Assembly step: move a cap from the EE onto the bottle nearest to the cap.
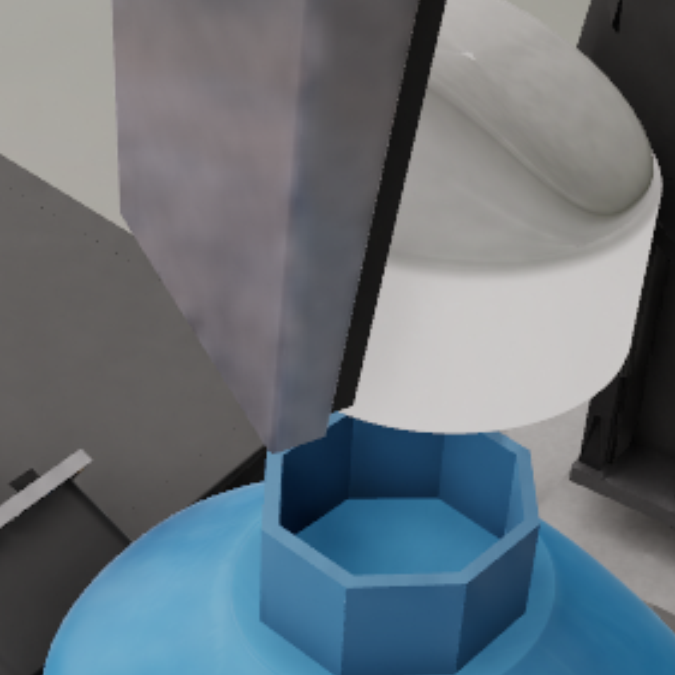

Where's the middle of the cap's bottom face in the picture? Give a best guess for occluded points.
(447, 312)

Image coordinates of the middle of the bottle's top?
(403, 487)

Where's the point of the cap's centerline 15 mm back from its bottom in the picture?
(460, 160)

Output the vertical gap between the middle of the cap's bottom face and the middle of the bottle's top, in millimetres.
22.8 mm

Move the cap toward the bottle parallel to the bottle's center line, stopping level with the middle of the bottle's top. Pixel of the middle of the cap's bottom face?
(428, 503)

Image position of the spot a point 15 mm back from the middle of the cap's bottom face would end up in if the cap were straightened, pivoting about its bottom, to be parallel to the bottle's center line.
(463, 163)

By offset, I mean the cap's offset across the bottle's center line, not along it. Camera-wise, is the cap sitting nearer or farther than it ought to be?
nearer
